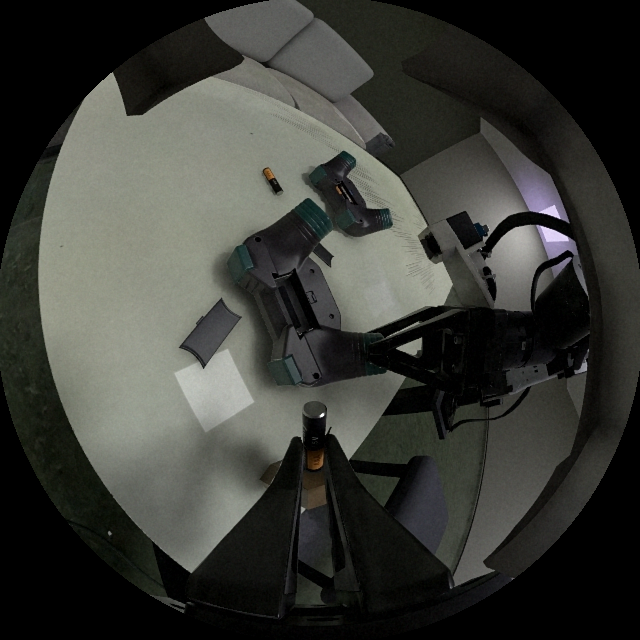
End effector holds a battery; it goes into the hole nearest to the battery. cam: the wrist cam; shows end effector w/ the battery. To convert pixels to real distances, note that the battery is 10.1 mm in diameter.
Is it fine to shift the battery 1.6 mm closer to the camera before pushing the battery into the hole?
No. That move goes the wrong way. Shift the battery 1.6 mm farther from the camera. Then slide it straight in.
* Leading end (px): (313, 464)
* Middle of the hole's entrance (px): (313, 463)
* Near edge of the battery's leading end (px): (313, 472)
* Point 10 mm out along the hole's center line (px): (313, 454)
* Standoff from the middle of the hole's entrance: 1.4 mm
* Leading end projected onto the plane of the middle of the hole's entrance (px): (313, 466)
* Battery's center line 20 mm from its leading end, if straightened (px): (314, 443)
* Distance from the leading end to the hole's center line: 1.6 mm
